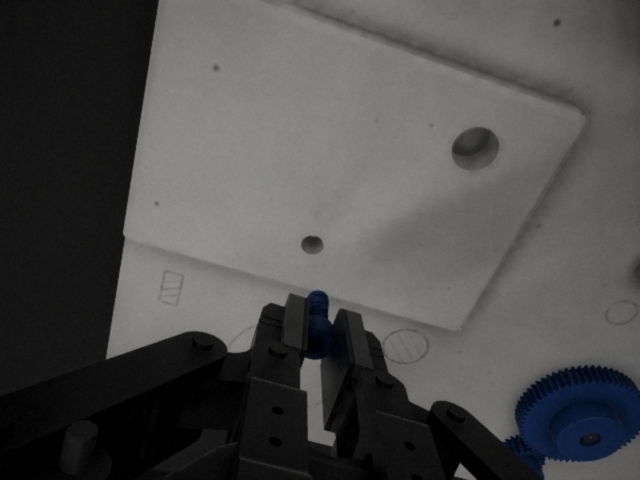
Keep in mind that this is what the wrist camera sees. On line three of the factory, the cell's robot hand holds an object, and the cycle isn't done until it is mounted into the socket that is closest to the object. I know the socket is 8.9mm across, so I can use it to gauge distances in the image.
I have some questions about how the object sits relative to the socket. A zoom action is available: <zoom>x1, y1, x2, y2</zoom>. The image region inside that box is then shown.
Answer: <zoom>220, 220, 400, 400</zoom>
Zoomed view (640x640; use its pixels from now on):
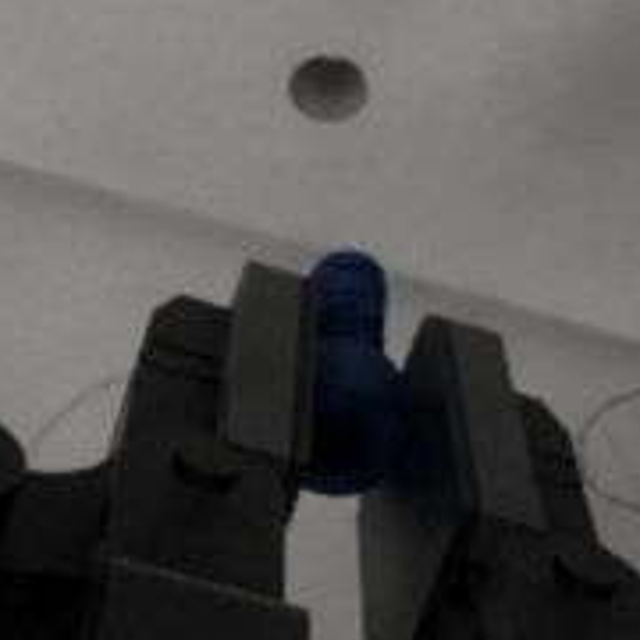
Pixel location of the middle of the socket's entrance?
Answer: (328, 90)
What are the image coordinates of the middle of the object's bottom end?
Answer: (348, 283)
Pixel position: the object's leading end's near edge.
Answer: (351, 249)
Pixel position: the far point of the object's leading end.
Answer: (345, 317)
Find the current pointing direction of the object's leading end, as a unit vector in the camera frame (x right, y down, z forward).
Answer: [0.04, -0.41, 0.91]
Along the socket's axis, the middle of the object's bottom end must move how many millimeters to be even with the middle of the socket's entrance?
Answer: 31.0 mm
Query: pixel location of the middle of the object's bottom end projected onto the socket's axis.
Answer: (313, 254)
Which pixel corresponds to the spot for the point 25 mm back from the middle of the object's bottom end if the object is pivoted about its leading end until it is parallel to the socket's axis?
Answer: (337, 454)
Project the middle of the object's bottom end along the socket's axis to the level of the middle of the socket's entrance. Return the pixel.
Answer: (359, 117)
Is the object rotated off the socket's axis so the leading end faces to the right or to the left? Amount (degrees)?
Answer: right, 1 deg
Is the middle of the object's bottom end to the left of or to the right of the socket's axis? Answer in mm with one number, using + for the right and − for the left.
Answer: 3.8
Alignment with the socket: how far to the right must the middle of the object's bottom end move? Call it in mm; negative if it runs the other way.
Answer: -3.8
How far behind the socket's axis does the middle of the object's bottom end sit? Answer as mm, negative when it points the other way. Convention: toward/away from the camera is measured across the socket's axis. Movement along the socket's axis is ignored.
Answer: 3.4
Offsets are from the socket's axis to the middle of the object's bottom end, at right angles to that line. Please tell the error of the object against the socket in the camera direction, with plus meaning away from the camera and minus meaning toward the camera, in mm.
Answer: +3.4 mm
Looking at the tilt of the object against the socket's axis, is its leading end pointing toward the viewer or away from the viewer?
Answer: away
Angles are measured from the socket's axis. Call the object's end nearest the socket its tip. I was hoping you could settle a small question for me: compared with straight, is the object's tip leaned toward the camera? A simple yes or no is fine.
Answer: No
